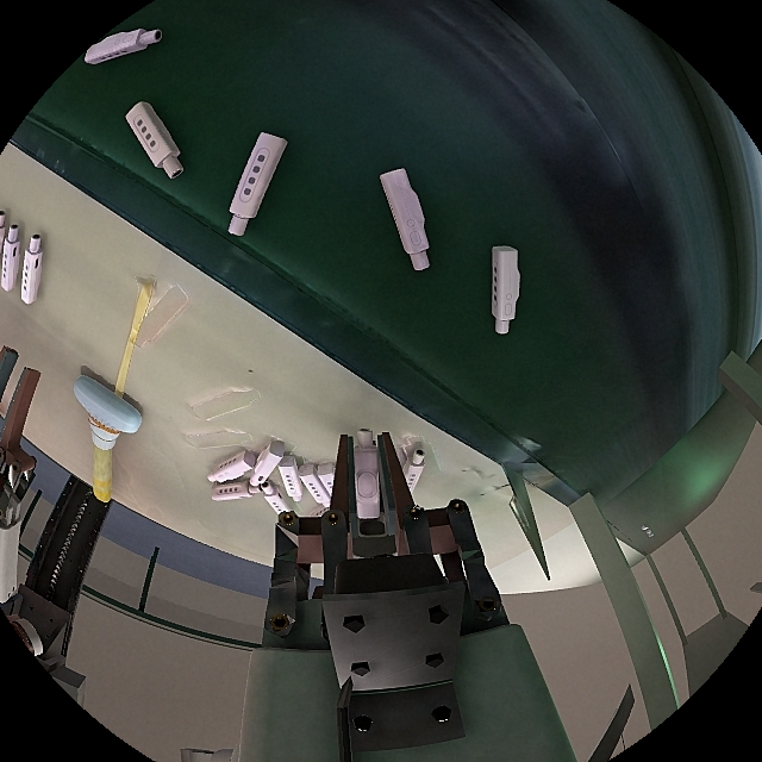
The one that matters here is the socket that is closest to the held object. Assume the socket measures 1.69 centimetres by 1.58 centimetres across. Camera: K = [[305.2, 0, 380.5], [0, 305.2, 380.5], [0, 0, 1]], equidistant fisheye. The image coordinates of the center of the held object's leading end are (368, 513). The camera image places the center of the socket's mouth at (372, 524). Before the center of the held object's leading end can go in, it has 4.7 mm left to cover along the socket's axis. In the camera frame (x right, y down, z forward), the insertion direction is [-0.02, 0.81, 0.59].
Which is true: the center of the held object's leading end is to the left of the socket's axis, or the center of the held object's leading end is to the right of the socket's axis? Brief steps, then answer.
Leading end at (368, 513), socket at (372, 524)
Gap along the axis ≈ 4.7 mm
Pushed straight in, it lands at (368, 517)
Its miss has a component of 3.6 px to the left
Scale that way ≈ 1.55 px/mm
Offset = 3.6 / 1.55 = 2.3 mm
Final answer: Left

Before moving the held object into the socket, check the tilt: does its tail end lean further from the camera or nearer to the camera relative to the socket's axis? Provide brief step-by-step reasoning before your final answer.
Leading end at (368, 513)
50 mm back along its center line: (365, 440)
If it were straight, that would be at (367, 466)
The difference has a component of 33.0 px further from the camera
At about 1.37 px/mm, that's 33.0 / 1.37 = 24.1 mm
Its tail end leans asin(24.1 / 50) = 29° that way, so its leading end points nearer to the camera
Final answer: Further

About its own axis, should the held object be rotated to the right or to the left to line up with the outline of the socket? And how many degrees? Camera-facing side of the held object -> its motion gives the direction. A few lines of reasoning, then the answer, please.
Across its leading end, its midline runs from (357, 514) to (379, 513)
Matched to the socket, that would run from (357, 514) to (379, 513)
So it's rolled about 0°
Final answer: 0 degrees

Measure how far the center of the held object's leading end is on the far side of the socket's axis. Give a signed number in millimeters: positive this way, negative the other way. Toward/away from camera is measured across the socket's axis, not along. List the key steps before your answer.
Leading end at (368, 513), socket at (372, 524)
Gap along the axis ≈ 4.7 mm
Pushed straight in, it lands at (368, 517)
Its miss has a component of 7.4 px further from the camera
Scale that way ≈ 1.33 px/mm
Offset = 7.4 / 1.33 = 5.6 mm
Final answer: +5.6

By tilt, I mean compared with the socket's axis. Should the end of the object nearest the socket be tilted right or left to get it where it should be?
left

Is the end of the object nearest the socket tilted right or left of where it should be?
right
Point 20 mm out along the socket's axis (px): (372, 509)
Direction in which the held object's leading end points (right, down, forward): [0.03, 0.99, 0.12]
